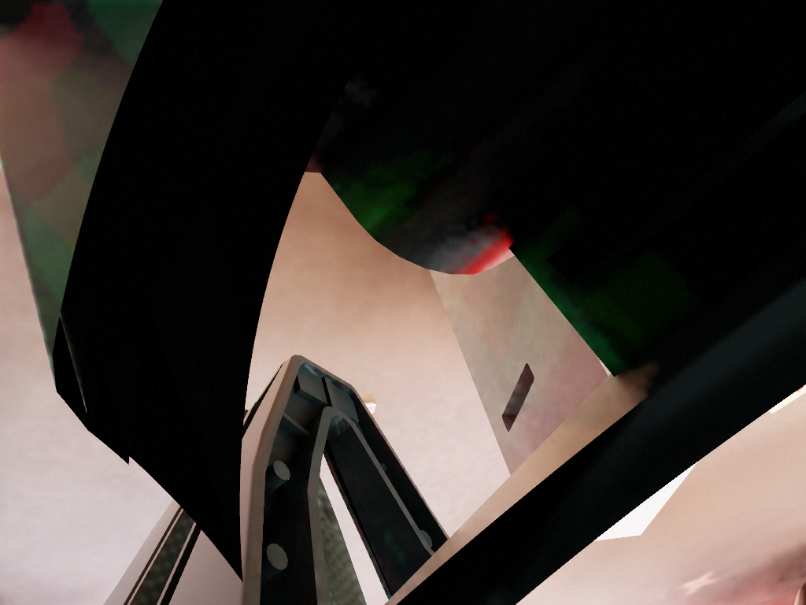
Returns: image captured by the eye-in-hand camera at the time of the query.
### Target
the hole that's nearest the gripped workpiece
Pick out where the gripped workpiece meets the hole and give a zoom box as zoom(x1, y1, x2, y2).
zoom(320, 270, 550, 500)
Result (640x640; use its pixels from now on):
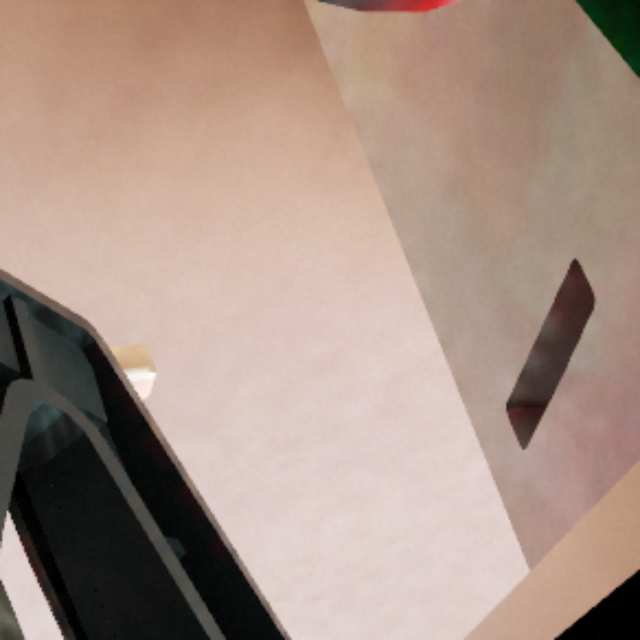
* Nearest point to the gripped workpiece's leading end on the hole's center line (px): (147, 379)
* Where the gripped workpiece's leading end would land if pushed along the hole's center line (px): (553, 349)
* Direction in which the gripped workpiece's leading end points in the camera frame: [0.93, -0.06, 0.37]

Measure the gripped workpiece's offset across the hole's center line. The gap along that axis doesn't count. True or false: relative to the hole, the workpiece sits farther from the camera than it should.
False

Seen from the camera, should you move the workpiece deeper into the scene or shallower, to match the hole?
Deeper
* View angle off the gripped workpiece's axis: 71°

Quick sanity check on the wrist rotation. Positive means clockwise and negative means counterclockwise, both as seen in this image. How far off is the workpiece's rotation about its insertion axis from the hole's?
3°

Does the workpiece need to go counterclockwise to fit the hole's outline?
Yes
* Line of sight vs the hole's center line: 63°

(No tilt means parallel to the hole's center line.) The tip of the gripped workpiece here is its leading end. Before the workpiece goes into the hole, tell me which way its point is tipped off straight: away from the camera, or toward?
Away

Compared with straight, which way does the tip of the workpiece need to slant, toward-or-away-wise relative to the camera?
Toward the camera
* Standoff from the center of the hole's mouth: 28 mm
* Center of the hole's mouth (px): (549, 357)
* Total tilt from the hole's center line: 5°
